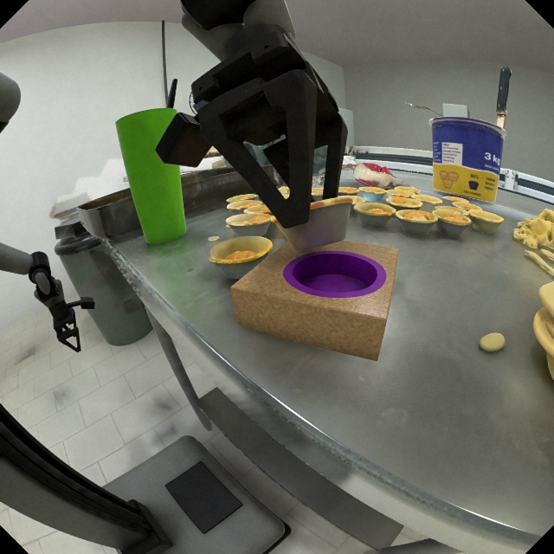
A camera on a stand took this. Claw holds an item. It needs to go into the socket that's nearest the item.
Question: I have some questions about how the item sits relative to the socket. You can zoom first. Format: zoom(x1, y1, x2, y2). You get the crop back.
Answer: zoom(240, 170, 440, 370)
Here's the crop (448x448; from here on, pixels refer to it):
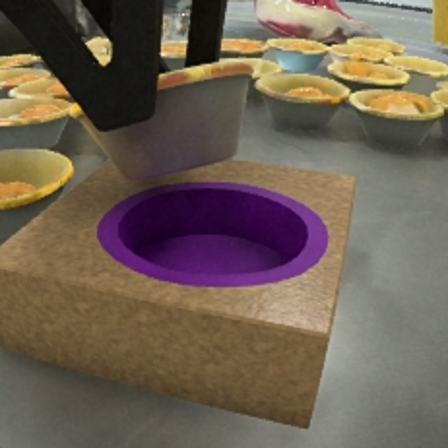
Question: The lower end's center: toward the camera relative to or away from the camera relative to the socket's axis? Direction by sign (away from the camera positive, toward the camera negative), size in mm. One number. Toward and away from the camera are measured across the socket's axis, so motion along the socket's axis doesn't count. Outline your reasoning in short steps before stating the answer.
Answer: Lower end at (182, 170), socket at (213, 226)
Gap along the axis ≈ 9.1 mm
Pushed straight in, it lands at (182, 200)
Its miss has a component of 25.3 px away from the camera
Scale that way ≈ 1.61 px/mm
Offset = 25.3 / 1.61 = 15.7 mm
Final answer: +15.7
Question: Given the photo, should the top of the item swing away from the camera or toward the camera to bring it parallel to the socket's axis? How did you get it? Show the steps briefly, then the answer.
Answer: If it were straight, the item would be seen about 68° from end-on
It's seen about 89° from end-on
Its top leans 89 - 68 = 21° away from the camera, so its lower end points toward the camera
Final answer: toward
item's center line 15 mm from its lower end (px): (169, 117)
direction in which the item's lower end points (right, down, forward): [0.25, 0.96, 0.09]
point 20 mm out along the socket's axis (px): (214, 152)
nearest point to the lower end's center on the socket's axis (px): (214, 193)
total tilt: 24°
